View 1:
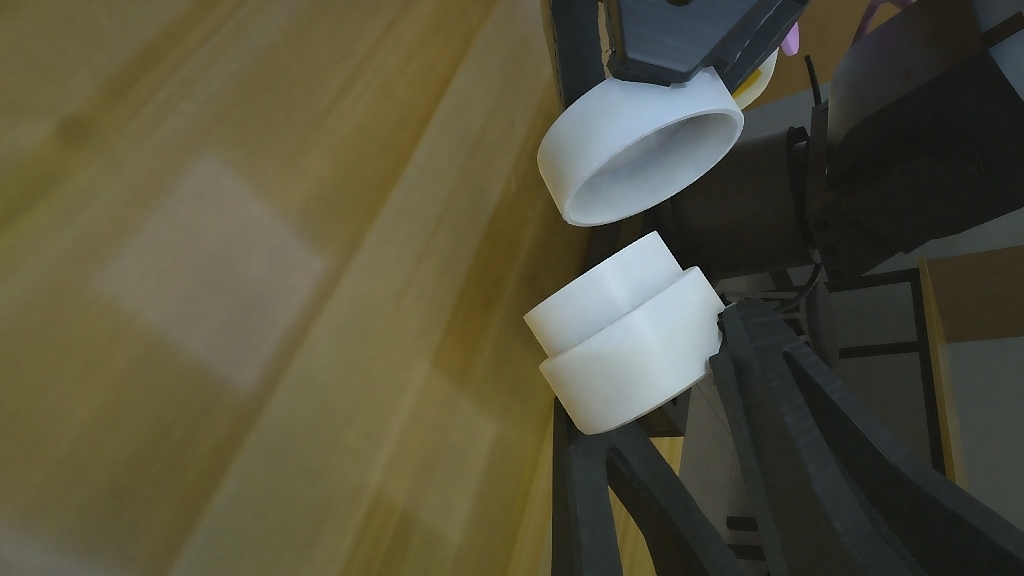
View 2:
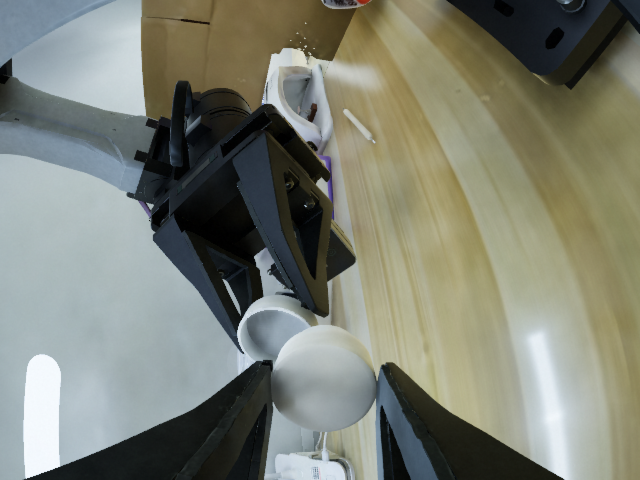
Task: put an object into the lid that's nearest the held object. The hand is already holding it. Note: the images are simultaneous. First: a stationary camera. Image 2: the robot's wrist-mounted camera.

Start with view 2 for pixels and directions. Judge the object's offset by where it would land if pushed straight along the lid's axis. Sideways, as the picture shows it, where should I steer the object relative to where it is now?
Further left
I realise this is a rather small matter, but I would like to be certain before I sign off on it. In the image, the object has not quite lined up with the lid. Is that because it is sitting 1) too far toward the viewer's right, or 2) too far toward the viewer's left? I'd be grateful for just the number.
1
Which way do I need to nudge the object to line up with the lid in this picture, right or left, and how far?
Left, 20.1 mm
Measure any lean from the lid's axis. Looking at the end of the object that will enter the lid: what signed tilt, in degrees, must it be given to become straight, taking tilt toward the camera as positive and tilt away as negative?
14°
